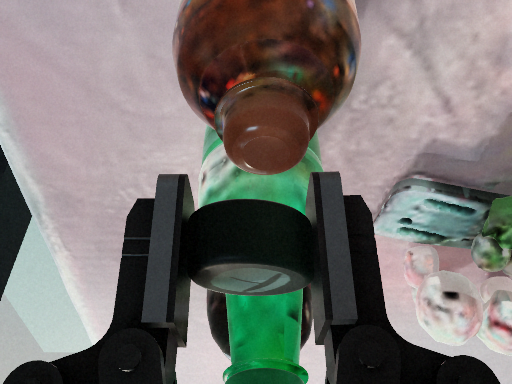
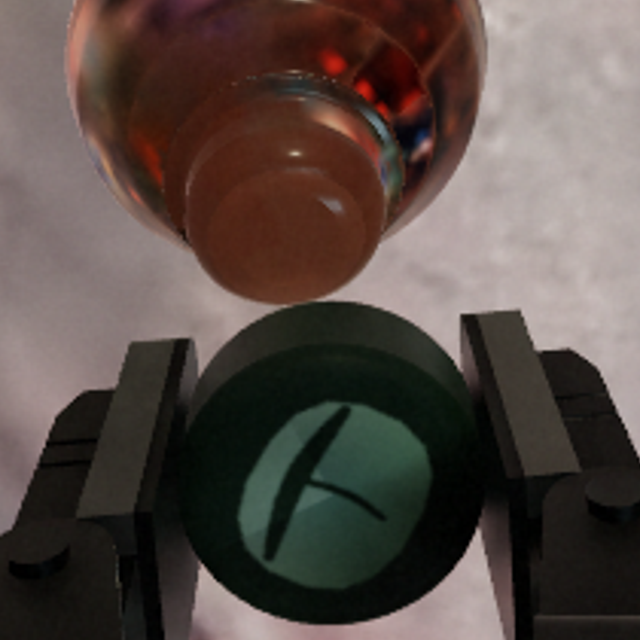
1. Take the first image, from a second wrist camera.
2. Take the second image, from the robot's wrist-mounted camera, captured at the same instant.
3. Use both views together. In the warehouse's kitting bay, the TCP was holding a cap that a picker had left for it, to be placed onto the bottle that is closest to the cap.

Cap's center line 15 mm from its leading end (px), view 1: (249, 278)
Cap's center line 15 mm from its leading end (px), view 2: (336, 495)
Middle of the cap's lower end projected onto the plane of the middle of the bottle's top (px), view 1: (251, 142)
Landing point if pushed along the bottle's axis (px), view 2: (323, 267)
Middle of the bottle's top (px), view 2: (286, 240)
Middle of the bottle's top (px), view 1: (266, 153)
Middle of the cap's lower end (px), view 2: (333, 425)
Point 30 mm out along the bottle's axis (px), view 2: (291, 401)
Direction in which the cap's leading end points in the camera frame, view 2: [-0.09, -0.13, 0.99]
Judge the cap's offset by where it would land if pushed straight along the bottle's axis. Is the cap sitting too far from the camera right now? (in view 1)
No
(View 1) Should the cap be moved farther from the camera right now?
Yes
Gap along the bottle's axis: 29 mm
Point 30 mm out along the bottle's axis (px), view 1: (266, 234)
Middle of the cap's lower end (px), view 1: (249, 221)
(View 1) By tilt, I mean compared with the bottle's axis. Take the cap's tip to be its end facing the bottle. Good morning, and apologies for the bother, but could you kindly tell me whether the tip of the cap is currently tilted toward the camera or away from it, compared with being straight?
Toward
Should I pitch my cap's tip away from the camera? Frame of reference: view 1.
Yes.
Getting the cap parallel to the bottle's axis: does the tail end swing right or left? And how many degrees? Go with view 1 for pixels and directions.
Left, 1°
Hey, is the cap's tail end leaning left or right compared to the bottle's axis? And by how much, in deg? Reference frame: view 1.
Right, 1°
